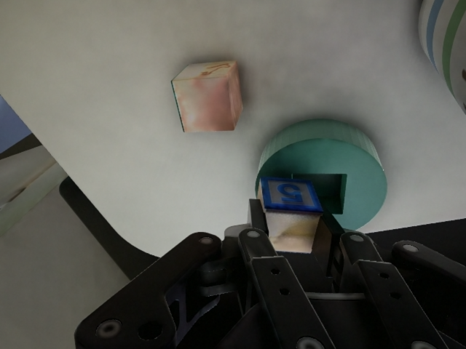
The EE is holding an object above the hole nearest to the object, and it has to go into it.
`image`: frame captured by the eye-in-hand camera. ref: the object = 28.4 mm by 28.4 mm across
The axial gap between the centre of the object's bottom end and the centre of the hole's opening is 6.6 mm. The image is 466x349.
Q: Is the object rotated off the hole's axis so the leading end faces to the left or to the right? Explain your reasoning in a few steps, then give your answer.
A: Leading end at (281, 198)
20 mm back along its center line: (286, 221)
If it were straight, that would be at (279, 223)
The difference has a component of 7.3 px to the right
At about 1.94 px/mm, that's 7.3 / 1.94 = 3.8 mm
Its tail end leans asin(3.8 / 20) = 11° that way, so its leading end points to the left
Final answer: left

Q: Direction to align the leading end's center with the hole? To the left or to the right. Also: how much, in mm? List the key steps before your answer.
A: Leading end at (281, 198), hole at (317, 194)
Gap along the axis ≈ 6.6 mm
Pushed straight in, it lands at (282, 191)
Its miss has a component of 35.9 px to the left
Scale that way ≈ 1.74 px/mm
Offset = 35.9 / 1.74 = 20.6 mm
Final answer: 20.6 mm right

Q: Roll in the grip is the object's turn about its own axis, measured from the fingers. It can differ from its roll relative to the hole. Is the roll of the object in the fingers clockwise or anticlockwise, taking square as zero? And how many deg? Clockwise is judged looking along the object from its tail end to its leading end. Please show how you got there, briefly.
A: Across its leading end, its midline runs from (256, 196) to (305, 200)
Square in the fingers, that would run from (256, 197) to (305, 199)
So it's rolled about 2° clockwise
Final answer: 2 deg clockwise

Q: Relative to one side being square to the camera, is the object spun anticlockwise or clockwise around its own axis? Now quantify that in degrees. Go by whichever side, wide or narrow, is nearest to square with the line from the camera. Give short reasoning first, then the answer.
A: Across its leading end, its midline runs from (256, 196) to (305, 200)
Square to the camera, that would run from (257, 203) to (306, 193)
So it's rolled about 20° clockwise
Final answer: 20 deg clockwise

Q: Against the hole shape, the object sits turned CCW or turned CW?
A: CW

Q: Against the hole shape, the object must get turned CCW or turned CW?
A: CCW

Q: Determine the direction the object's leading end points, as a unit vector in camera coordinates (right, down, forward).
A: [0.01, -0.52, 0.86]

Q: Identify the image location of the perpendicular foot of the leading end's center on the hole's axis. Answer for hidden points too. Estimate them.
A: (318, 201)

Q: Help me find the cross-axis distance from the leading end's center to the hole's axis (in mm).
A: 20.6
